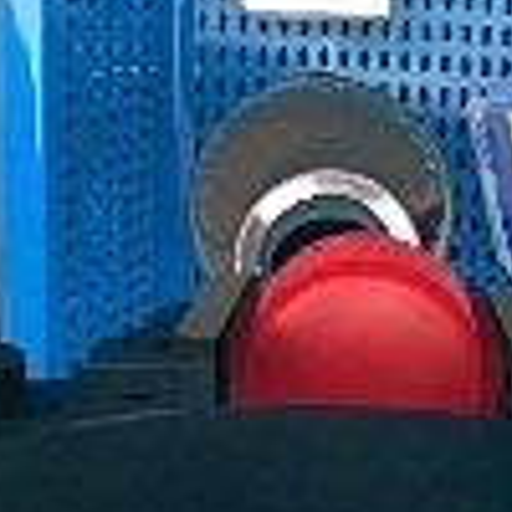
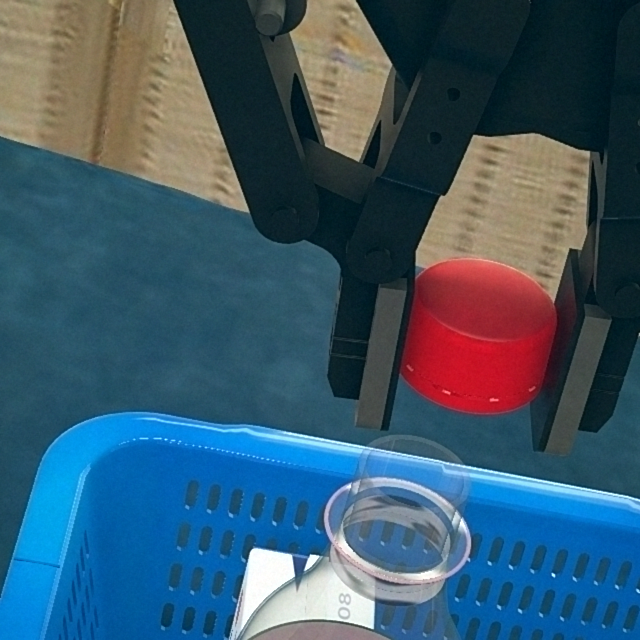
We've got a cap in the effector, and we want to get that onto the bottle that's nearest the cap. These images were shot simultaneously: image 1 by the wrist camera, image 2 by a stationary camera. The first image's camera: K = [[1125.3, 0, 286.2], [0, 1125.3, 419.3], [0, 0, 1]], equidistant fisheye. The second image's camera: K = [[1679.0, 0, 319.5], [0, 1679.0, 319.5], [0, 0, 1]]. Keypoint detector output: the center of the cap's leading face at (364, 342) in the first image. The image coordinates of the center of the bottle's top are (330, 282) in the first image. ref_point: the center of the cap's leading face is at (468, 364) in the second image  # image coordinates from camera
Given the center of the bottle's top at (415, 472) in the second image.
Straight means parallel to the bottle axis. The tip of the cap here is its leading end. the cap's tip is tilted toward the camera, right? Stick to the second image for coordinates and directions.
no
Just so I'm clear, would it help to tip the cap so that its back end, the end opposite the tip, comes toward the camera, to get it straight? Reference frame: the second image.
No
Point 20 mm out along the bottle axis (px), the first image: (334, 311)
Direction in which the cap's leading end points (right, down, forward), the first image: [0.07, -0.35, 0.94]
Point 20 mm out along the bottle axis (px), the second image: (437, 401)
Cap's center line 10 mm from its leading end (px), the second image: (478, 326)
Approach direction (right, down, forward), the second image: [-0.19, 0.79, 0.58]
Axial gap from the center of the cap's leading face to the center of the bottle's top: 31.9 mm
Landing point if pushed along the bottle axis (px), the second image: (432, 480)
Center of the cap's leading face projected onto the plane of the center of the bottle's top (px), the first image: (353, 292)
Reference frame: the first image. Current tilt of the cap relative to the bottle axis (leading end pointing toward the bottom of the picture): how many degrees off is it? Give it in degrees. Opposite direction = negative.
-1.4
